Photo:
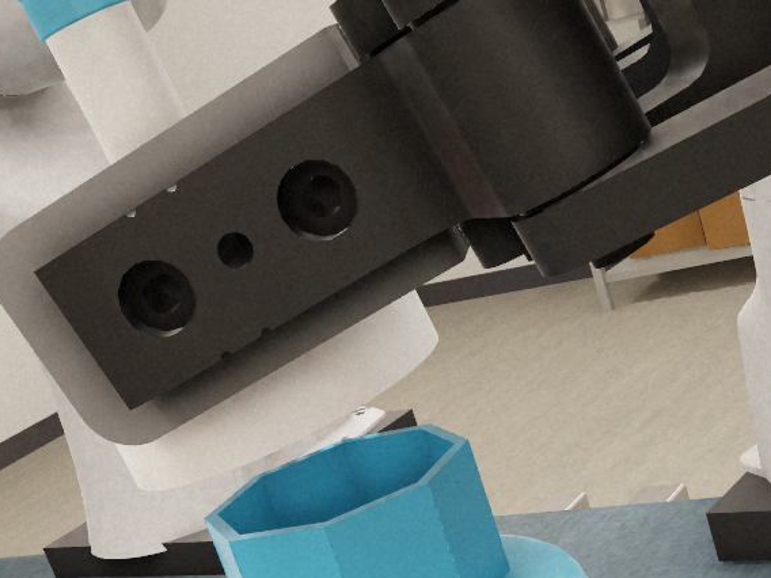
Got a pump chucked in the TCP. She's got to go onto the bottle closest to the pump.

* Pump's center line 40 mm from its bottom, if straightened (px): (149, 30)
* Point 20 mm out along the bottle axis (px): (271, 304)
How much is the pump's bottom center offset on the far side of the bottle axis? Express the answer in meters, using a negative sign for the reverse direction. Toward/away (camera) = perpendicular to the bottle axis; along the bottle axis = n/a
0.0008
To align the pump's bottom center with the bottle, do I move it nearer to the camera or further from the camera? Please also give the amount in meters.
Nearer, 0.0008 m
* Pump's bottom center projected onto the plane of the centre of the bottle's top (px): (315, 483)
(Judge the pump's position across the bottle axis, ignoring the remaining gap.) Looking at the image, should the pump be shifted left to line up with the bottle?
No
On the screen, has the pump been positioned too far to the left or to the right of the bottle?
It has been positioned too far to the left.
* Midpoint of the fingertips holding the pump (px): (170, 271)
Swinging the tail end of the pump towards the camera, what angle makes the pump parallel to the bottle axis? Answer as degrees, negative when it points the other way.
2.0
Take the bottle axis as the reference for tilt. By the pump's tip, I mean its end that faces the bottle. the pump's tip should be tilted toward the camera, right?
no
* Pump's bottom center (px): (287, 407)
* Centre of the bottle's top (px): (335, 478)
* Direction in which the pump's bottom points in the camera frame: [0.41, 0.86, 0.31]
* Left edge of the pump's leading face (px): (137, 482)
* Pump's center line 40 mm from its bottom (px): (103, 50)
